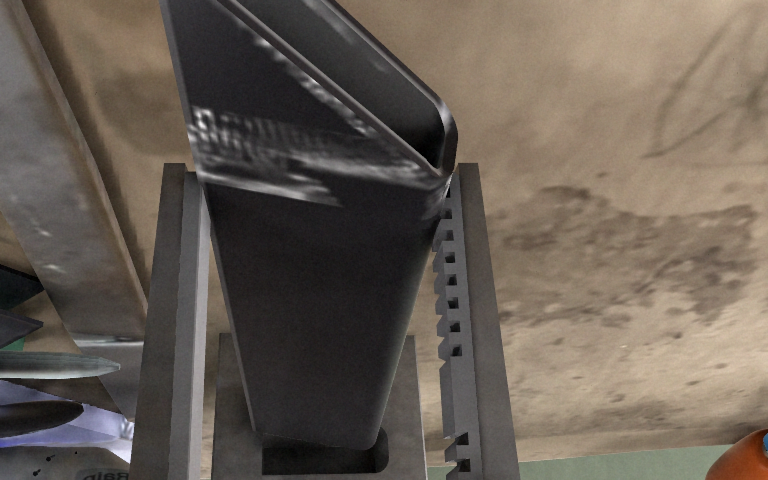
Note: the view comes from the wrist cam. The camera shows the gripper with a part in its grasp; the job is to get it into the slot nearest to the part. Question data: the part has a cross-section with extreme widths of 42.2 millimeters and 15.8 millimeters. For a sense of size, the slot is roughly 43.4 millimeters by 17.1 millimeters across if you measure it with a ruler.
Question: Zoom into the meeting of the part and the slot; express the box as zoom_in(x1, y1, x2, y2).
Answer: zoom_in(150, 150, 480, 480)
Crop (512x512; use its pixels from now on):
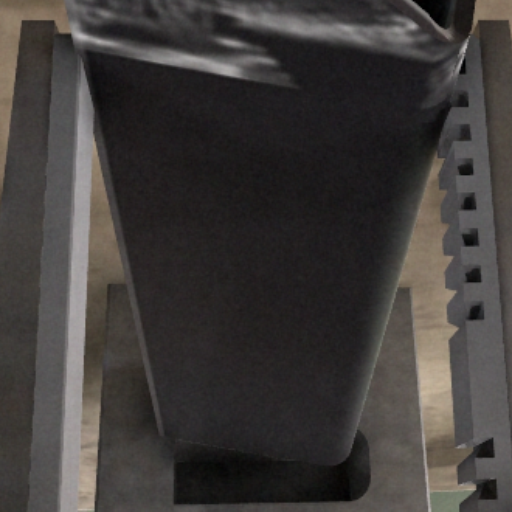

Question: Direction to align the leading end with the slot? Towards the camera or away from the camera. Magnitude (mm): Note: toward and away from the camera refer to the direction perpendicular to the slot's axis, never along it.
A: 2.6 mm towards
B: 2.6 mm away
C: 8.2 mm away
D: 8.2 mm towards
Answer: D

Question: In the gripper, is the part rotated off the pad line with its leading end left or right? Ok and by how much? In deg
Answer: left, 1°

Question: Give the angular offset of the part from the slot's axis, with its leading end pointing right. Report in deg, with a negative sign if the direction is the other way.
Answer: 4

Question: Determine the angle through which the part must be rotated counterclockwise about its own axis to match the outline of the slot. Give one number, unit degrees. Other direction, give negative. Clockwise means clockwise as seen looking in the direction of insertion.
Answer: 12

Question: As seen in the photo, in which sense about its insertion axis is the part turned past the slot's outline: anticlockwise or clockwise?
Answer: clockwise

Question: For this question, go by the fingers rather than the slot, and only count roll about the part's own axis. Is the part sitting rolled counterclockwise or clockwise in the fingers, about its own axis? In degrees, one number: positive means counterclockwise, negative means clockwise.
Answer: -12
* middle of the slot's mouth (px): [273, 463]
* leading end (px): [261, 417]
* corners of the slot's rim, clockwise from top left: [175, 426], [367, 425], [372, 501], [173, 504]
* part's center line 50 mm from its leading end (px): [264, 337]
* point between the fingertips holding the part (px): [269, 50]
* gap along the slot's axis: 2.5 mm
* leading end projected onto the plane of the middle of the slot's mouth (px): [260, 421]
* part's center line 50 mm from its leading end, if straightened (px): [284, 335]
